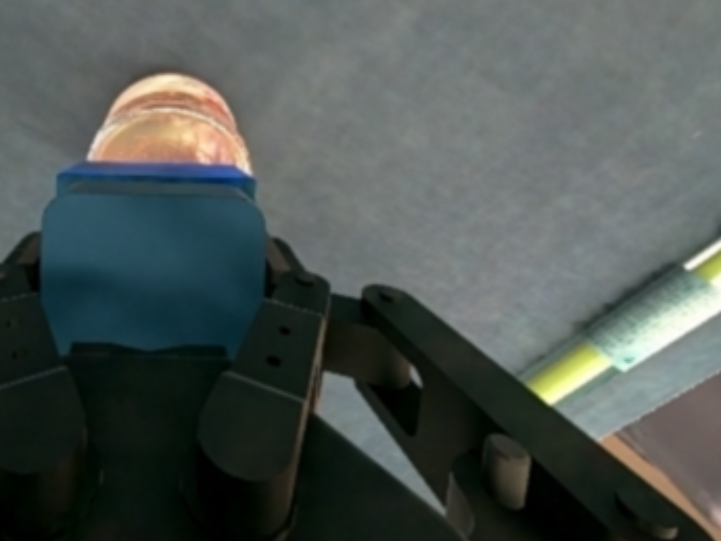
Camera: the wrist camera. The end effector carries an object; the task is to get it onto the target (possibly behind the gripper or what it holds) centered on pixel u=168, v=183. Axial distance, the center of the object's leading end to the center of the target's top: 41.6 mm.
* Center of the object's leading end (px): (156, 240)
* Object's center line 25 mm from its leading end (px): (154, 262)
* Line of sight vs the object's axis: 17°
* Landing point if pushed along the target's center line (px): (160, 185)

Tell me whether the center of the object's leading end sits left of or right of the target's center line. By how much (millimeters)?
3.9 mm left

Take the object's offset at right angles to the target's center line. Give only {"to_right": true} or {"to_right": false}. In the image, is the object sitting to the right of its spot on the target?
{"to_right": false}

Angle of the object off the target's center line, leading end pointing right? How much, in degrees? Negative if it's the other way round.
0

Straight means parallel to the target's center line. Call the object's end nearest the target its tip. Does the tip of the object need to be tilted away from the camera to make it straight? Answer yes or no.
no

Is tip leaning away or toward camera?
away
